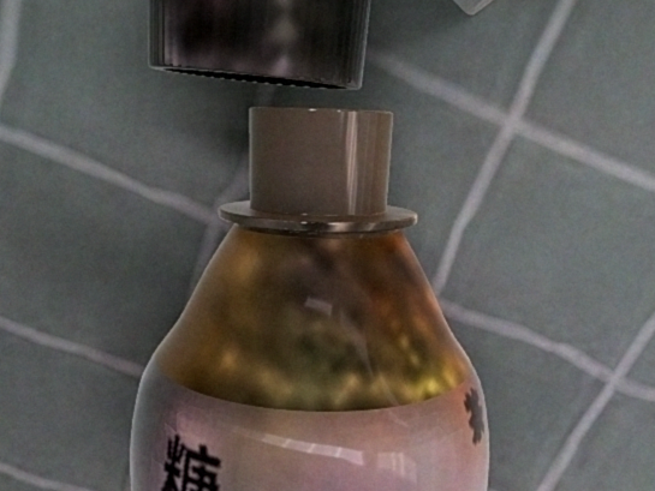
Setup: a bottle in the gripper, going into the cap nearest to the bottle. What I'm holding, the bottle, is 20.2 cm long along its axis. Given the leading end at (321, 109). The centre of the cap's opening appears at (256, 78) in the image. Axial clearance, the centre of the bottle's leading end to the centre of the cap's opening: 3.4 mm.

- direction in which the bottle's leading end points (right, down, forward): [0.03, -0.92, -0.39]
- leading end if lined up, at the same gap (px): (255, 103)
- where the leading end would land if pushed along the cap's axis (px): (323, 85)

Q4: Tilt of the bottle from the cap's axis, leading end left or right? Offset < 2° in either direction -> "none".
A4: left

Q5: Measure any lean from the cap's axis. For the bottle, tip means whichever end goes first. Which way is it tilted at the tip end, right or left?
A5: left

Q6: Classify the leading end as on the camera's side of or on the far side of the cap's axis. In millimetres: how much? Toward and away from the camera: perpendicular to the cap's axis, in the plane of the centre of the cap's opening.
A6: Hard to tell from this view: probably between 11.0 mm to the camera's side and 3.0 mm to the far side. A closer look or another angle would help.

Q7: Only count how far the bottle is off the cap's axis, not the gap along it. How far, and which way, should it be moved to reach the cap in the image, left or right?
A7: 10.2 mm left

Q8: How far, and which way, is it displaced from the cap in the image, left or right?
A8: 10.2 mm right

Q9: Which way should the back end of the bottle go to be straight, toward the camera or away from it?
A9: Away from the camera, by 2°.

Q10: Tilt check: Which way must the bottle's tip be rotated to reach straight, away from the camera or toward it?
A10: The tip must be rotated 2° toward the camera.
